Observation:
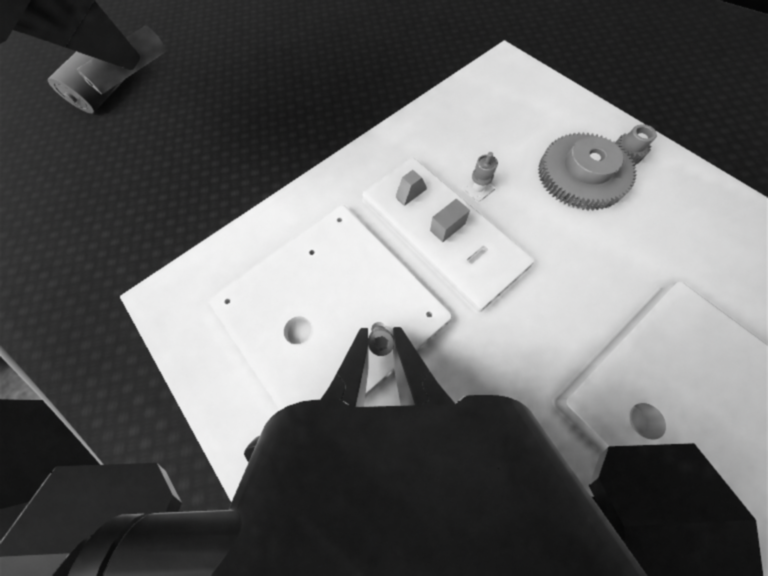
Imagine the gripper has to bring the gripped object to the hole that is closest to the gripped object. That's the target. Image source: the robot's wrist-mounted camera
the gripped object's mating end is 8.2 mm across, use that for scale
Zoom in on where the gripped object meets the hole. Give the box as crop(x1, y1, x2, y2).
crop(330, 280, 430, 380)
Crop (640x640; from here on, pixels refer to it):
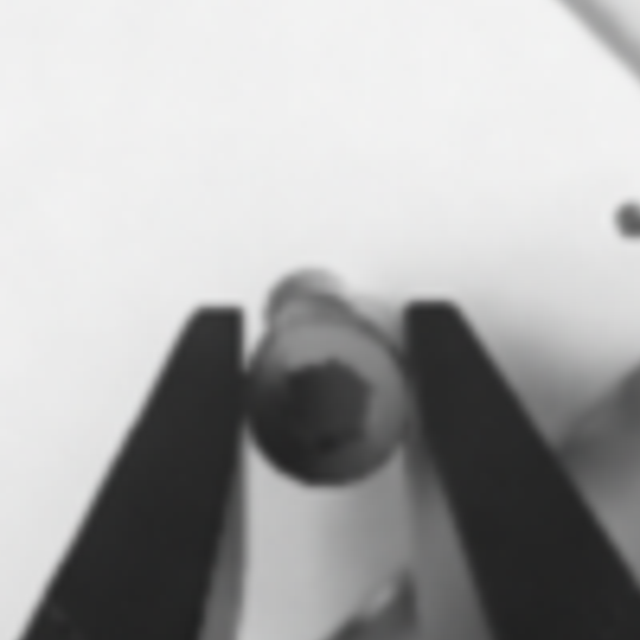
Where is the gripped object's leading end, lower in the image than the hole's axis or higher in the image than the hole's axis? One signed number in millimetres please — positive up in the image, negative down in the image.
-2.9
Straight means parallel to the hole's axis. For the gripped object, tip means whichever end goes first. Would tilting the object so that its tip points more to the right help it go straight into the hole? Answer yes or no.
yes
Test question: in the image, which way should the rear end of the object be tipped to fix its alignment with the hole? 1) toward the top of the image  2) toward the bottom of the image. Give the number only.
1
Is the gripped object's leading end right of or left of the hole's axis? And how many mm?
Right, 0.7 mm
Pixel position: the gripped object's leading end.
[317, 336]
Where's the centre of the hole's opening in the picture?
[312, 314]
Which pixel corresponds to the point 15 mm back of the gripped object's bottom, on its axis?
[322, 371]
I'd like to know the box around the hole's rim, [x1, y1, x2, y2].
[265, 268, 359, 361]
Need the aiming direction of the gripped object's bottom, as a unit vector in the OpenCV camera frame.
[-0.04, -0.05, 1.00]
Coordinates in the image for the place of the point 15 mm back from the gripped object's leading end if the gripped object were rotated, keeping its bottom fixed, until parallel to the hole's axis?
[306, 296]
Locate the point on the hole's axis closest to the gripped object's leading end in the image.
[310, 305]
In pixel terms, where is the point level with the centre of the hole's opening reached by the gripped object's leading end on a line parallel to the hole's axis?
[319, 345]
